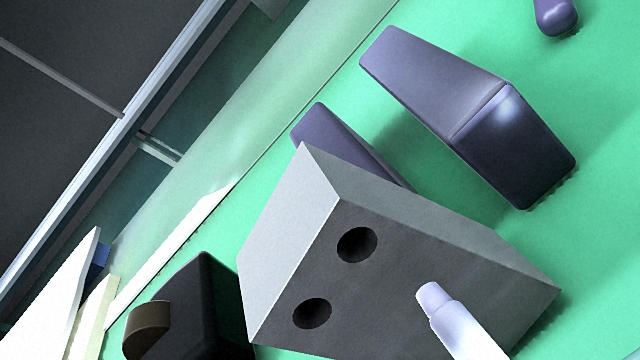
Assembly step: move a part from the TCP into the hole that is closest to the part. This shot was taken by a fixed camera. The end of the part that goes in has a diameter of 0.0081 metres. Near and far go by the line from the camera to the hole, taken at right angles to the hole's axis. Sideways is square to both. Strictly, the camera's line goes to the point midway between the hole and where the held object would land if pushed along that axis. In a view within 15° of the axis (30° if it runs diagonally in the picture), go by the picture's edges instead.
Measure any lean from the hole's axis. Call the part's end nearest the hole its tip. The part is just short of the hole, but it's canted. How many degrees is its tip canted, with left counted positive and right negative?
+3°
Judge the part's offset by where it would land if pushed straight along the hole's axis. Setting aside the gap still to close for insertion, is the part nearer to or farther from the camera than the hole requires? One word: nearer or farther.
nearer
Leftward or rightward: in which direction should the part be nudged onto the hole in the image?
Leftward
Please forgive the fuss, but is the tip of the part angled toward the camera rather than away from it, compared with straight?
Yes
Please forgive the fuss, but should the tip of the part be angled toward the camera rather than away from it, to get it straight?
No
